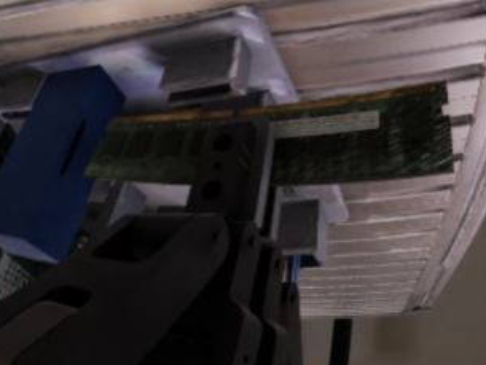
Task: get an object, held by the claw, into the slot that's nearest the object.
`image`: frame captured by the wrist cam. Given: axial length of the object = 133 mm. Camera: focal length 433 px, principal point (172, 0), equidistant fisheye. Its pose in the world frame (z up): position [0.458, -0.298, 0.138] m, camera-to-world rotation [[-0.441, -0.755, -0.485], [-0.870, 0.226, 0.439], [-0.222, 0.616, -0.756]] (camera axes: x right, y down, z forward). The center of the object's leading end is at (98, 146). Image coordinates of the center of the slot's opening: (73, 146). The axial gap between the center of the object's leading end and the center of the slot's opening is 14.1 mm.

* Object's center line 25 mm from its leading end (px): (144, 147)
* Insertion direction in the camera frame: [-0.87, 0.23, 0.44]
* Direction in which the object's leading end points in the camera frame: [-0.81, 0.21, 0.55]
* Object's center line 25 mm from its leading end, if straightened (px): (148, 143)
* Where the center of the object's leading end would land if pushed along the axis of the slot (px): (73, 147)
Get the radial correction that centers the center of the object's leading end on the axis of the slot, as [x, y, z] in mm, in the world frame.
[0.1, 0.0, -0.3]
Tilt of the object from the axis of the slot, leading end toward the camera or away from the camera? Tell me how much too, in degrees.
7 deg away
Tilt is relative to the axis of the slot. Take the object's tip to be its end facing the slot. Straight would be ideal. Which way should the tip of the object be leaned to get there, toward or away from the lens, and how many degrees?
Toward the lens, 7°
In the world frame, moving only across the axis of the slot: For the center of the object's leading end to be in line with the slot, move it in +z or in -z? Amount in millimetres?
0.3 mm -z
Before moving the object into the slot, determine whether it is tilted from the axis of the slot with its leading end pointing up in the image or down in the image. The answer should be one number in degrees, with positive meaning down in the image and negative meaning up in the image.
-3
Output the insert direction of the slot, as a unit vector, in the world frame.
[0.00, 1.00, 0.00]
